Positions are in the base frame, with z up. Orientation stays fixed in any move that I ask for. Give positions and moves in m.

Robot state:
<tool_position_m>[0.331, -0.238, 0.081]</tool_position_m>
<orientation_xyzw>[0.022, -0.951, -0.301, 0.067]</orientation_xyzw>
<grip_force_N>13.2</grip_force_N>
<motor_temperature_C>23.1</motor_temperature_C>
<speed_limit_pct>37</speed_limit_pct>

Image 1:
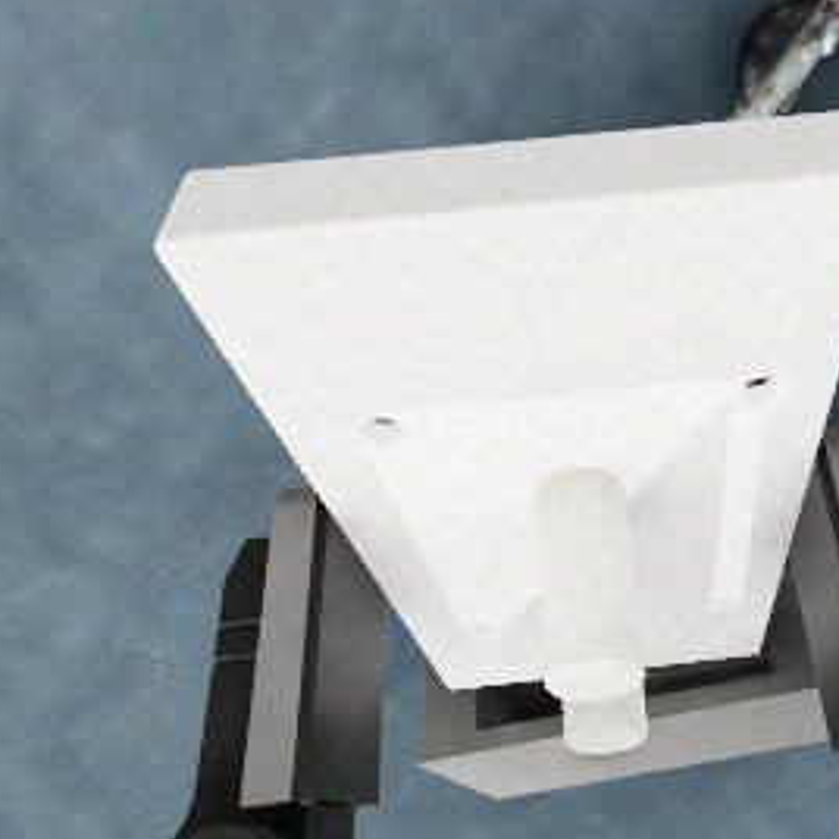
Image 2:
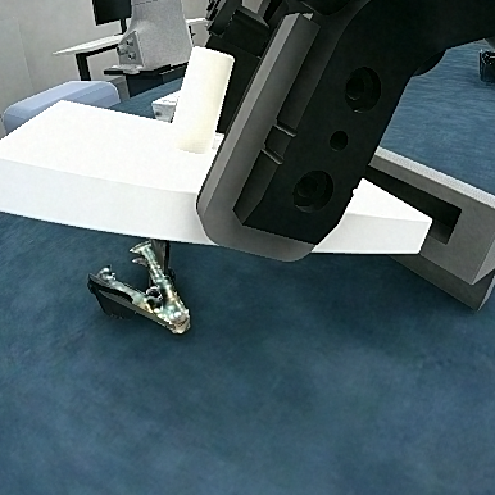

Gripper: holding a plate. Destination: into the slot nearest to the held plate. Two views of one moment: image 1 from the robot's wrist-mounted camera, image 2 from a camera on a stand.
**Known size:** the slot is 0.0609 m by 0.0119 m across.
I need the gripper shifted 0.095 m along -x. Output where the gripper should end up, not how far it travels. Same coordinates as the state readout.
[0.236, -0.238, 0.081]
